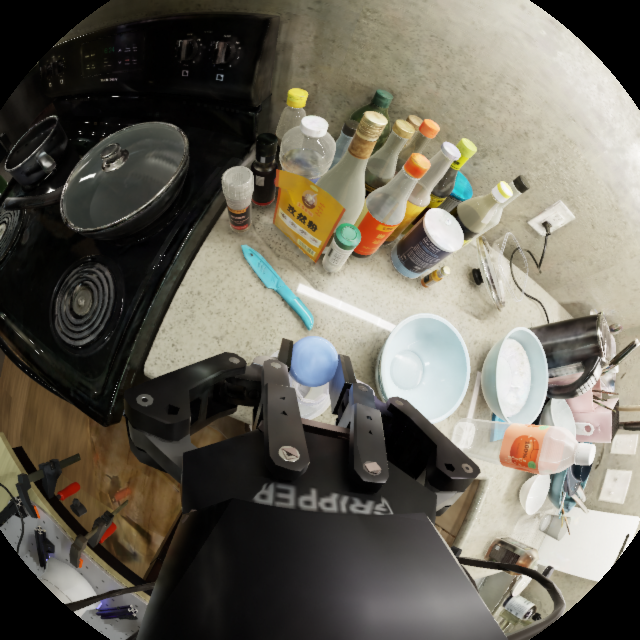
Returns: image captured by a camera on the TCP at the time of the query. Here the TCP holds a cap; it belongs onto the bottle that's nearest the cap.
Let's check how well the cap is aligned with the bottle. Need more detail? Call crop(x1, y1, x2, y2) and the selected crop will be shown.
crop(250, 290, 370, 410)
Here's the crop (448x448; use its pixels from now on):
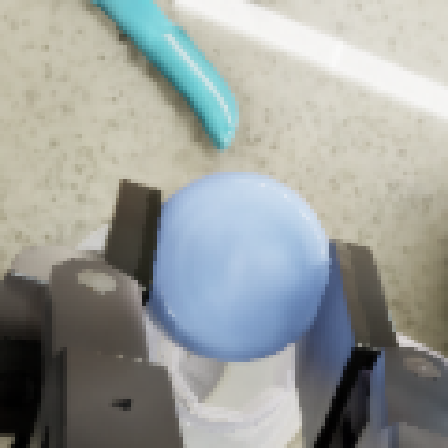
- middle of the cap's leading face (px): [226, 269]
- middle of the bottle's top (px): [236, 357]
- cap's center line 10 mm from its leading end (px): [234, 267]
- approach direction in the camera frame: [-0.21, 0.21, 0.95]
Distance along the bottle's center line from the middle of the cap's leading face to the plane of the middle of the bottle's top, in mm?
Hard to tell when looking along the axis: roughly 12 to 32 mm. A look from the side would help.
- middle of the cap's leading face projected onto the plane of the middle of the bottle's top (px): [206, 275]
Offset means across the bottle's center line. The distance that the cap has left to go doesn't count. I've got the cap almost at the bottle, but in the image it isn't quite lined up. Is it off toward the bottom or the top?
top
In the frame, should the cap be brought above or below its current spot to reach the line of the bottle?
Below
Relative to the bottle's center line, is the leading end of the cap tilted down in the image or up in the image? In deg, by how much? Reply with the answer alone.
1° up
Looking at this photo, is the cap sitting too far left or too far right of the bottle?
It's sitting too far left.
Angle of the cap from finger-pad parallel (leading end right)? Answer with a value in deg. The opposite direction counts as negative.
0
